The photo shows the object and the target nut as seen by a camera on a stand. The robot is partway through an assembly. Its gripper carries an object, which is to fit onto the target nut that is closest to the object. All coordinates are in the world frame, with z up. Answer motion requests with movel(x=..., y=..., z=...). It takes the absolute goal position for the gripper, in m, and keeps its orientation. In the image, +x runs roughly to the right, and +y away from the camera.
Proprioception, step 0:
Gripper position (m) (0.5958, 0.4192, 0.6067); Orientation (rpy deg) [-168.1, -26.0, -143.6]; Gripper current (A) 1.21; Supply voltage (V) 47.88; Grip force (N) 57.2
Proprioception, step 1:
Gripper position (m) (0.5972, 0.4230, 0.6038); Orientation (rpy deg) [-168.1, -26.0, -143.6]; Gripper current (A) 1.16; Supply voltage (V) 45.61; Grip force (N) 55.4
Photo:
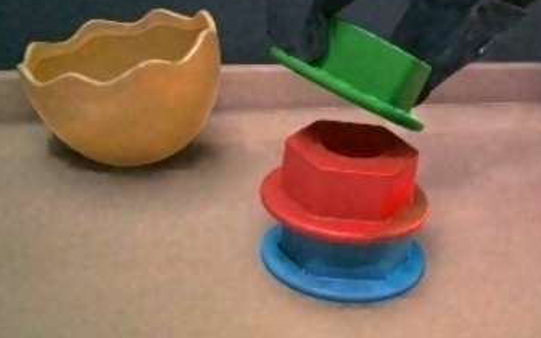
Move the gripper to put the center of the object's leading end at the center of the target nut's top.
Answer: movel(x=0.6005, y=0.4187, z=0.5954)
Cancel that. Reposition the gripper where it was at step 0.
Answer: movel(x=0.5958, y=0.4192, z=0.6067)
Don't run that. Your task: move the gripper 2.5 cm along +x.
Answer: movel(x=0.6222, y=0.4230, z=0.6038)
